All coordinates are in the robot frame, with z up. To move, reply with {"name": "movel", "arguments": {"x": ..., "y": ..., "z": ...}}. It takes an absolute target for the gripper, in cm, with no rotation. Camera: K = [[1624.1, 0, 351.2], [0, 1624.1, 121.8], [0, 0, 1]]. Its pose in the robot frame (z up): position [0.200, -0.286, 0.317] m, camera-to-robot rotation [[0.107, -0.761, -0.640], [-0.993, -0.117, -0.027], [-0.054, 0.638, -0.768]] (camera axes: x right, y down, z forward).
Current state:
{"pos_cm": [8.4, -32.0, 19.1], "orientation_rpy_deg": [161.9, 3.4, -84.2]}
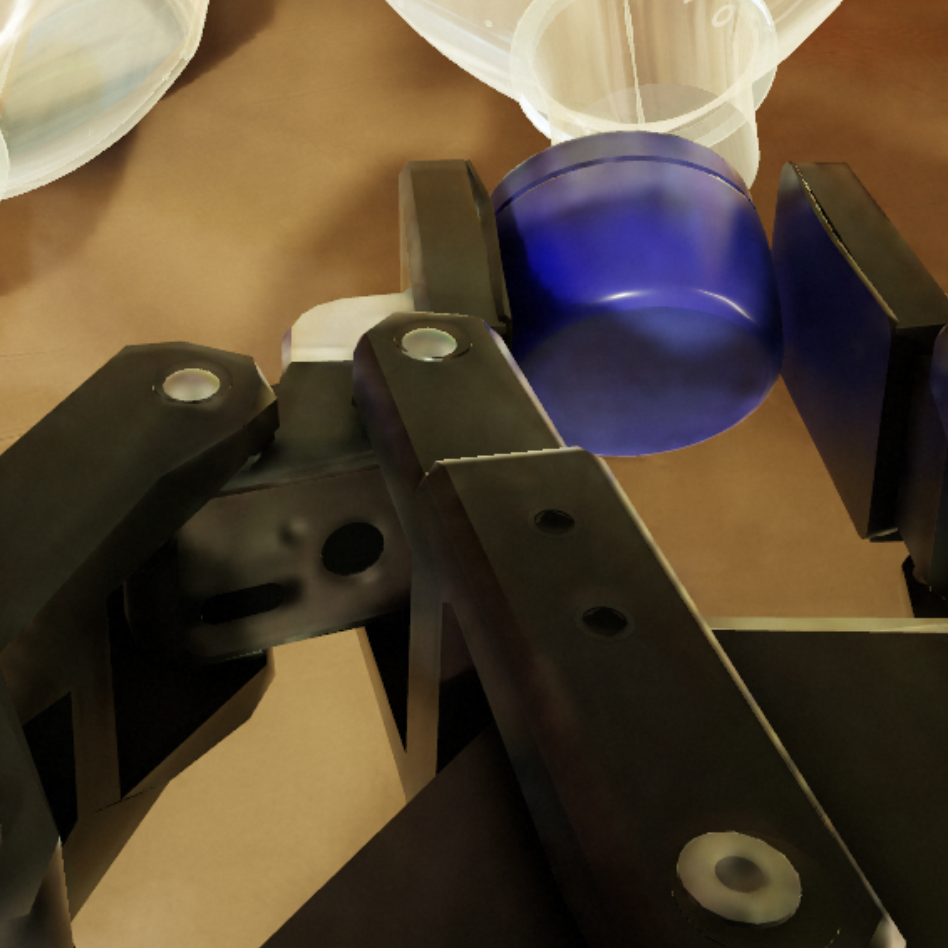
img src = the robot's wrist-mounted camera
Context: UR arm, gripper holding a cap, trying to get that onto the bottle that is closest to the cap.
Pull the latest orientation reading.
[161.9, 3.4, -84.2]
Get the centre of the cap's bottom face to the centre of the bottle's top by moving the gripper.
{"name": "movel", "arguments": {"x": 8.6, "y": -32.5, "z": 18.3}}
